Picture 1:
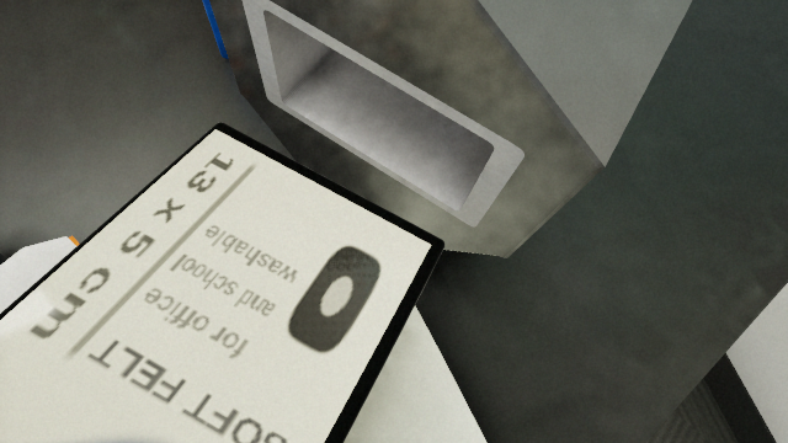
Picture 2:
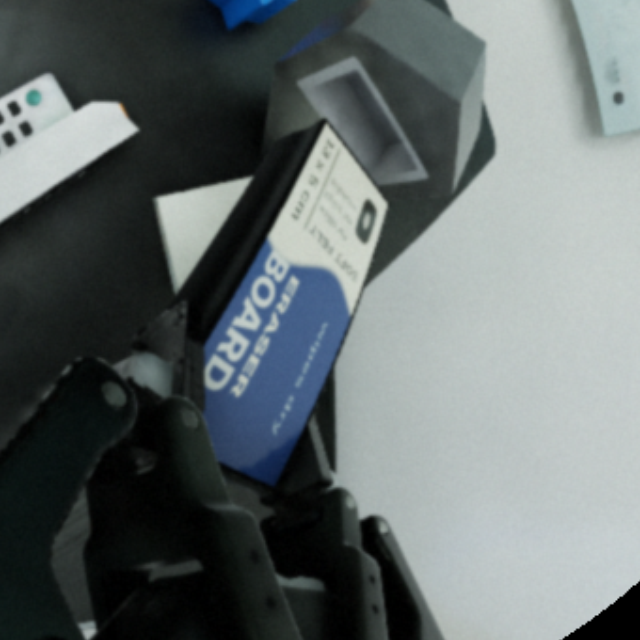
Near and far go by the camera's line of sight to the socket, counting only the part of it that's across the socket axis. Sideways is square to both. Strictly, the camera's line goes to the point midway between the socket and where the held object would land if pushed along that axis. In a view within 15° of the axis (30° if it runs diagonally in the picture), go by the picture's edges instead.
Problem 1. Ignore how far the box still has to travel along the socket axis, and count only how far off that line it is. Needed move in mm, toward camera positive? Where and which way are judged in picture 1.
3.7 mm
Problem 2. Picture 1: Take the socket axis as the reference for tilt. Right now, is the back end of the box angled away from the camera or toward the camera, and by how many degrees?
Toward the camera, 14 degrees
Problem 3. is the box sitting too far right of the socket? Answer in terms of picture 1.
yes
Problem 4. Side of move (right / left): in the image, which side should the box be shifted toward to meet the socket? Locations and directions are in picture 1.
Left
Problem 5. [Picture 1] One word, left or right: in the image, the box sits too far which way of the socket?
right
